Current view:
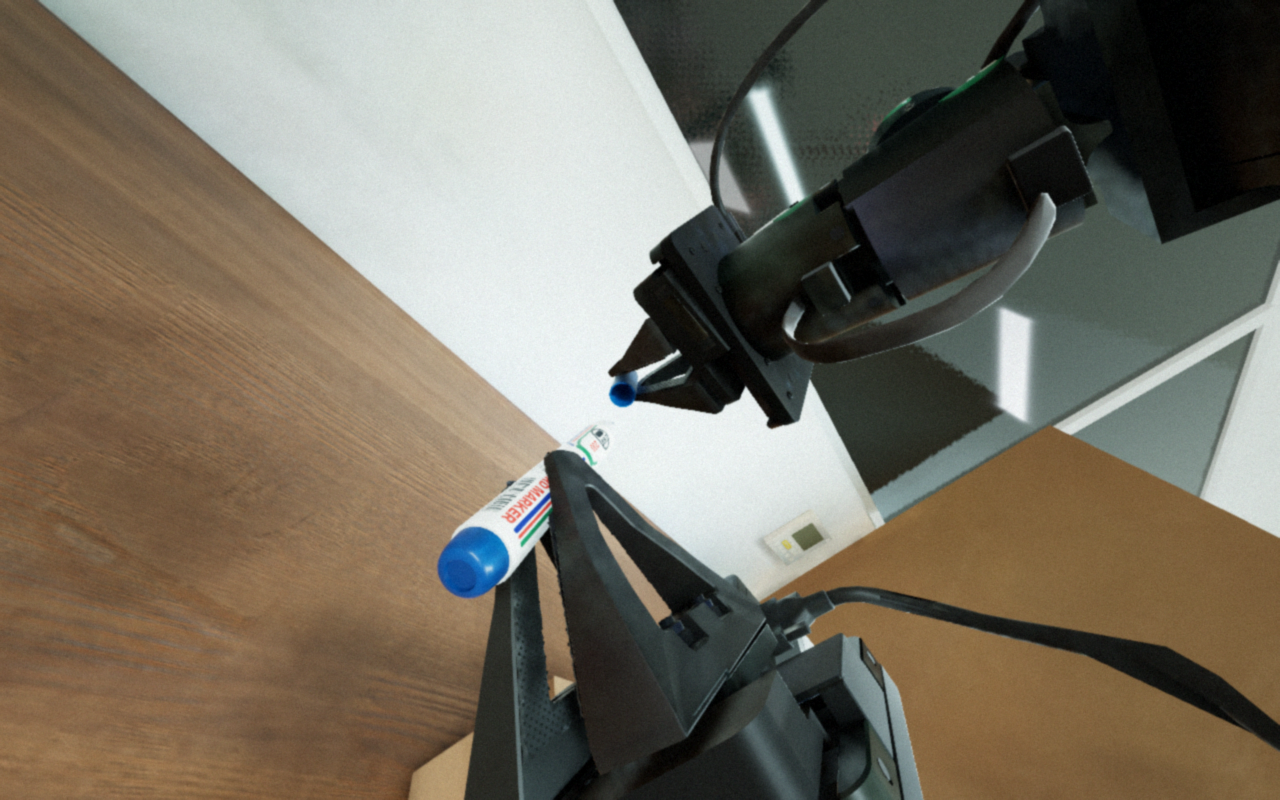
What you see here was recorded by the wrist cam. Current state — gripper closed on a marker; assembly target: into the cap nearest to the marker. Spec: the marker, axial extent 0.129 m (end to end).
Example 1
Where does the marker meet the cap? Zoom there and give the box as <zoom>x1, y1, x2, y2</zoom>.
<zoom>580, 360, 680, 460</zoom>
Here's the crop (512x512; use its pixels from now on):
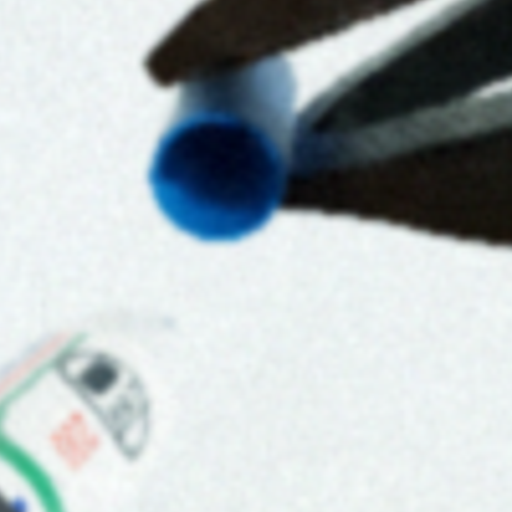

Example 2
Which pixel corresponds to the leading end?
(166, 328)

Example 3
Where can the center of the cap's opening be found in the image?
(216, 179)

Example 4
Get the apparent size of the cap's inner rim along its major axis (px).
121 px

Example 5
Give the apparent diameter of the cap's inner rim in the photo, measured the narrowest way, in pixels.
113 px

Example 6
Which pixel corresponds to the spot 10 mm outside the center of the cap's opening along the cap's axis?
(208, 208)

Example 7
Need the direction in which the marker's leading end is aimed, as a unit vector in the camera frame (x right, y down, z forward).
[0.18, -0.19, 0.97]

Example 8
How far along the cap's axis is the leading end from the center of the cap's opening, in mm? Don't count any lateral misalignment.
25.7 mm

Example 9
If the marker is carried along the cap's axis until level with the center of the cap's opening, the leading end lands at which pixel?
(191, 241)

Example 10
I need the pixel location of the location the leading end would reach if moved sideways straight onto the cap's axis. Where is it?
(194, 259)

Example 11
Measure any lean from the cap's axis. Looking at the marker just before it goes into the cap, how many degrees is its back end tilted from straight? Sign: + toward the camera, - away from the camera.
+5°

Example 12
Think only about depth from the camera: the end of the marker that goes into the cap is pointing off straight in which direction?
Away from the camera

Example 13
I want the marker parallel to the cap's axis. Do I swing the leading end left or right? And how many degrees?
left, 10 degrees

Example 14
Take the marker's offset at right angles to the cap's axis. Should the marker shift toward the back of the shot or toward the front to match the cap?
Toward the front

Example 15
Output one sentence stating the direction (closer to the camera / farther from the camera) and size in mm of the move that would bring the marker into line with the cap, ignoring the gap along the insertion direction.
Move it 8.0 mm closer to the camera.
